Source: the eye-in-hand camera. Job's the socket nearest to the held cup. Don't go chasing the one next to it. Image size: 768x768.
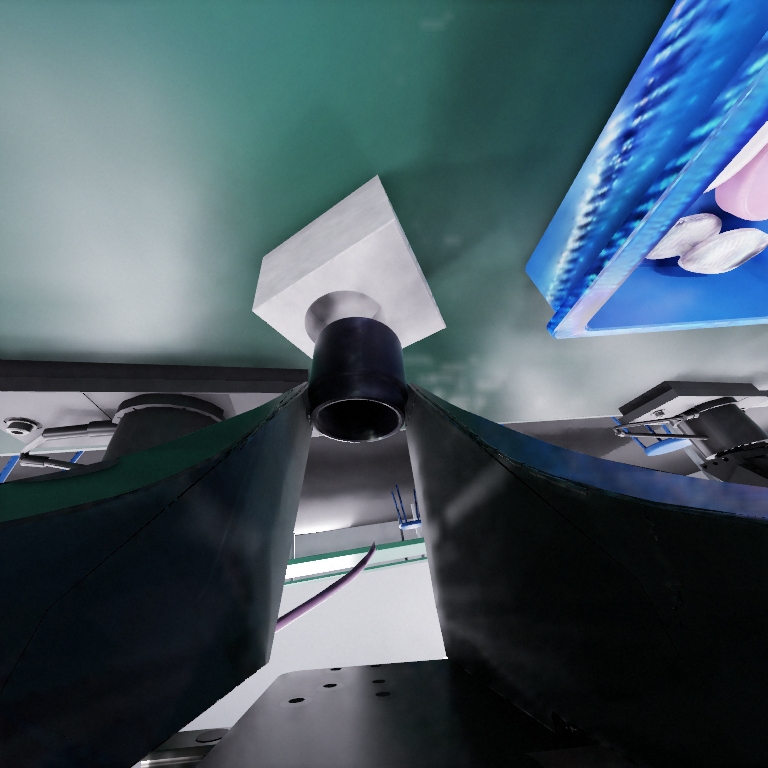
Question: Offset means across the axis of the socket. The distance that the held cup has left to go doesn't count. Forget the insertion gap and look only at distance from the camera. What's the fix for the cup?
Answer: Move it away from the camera.
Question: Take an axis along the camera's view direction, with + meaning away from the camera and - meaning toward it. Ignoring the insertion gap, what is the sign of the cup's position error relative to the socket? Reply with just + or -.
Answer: -
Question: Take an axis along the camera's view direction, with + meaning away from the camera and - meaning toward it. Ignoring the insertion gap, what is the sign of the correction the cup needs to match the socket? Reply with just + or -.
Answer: +
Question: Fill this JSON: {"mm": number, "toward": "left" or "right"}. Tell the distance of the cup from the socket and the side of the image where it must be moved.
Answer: {"mm": 4.1, "toward": "left"}
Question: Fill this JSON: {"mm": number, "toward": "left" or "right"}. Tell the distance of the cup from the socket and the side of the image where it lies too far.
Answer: {"mm": 4.1, "toward": "right"}
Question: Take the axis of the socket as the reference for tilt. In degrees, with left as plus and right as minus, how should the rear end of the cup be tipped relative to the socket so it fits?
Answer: -6°
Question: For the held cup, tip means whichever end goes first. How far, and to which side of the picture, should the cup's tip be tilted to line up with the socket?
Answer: 6° to the left
